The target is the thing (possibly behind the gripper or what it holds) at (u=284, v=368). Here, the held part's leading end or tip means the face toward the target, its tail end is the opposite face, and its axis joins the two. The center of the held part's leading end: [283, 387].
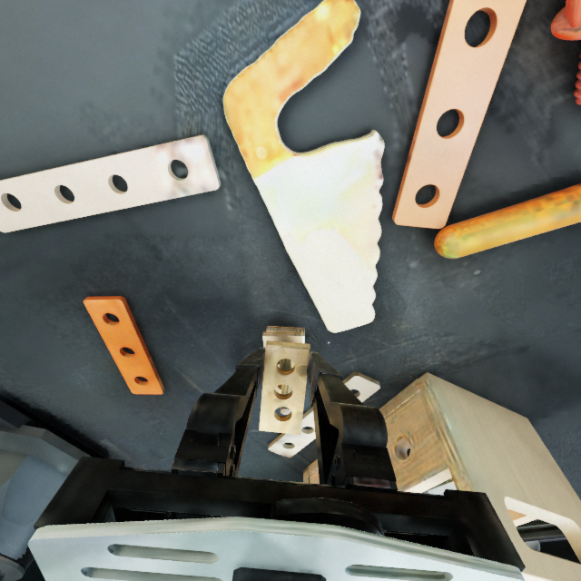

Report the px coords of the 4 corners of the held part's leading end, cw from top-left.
[264, 340], [309, 343], [300, 429], [259, 426]
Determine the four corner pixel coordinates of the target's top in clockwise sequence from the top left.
[261, 336], [302, 336], [303, 396], [269, 396]
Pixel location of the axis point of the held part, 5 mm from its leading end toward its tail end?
[283, 392]
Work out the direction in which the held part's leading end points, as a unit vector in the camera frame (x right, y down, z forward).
[0.02, -0.34, 0.94]
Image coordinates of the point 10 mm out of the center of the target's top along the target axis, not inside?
[283, 378]
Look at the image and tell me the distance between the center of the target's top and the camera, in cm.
24.9 cm
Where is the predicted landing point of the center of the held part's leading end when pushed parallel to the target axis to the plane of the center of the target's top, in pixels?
[285, 356]
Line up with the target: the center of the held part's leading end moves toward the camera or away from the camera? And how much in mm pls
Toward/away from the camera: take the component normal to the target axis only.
away, 14 mm
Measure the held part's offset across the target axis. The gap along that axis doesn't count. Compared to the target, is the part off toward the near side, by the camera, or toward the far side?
Toward the near side, 14 mm.
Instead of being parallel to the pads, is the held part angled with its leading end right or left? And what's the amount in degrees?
Hard to tell from this view: somewhere between 5.0° left and 26.0° right. A closer look or another angle would help.
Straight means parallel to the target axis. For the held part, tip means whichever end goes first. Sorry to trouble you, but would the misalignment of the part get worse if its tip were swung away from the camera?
Yes
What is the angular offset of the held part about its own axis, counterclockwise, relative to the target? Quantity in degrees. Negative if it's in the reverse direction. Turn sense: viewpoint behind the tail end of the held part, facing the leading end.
-6.0
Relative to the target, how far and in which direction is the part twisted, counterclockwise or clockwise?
It's twisted 6.0° clockwise.
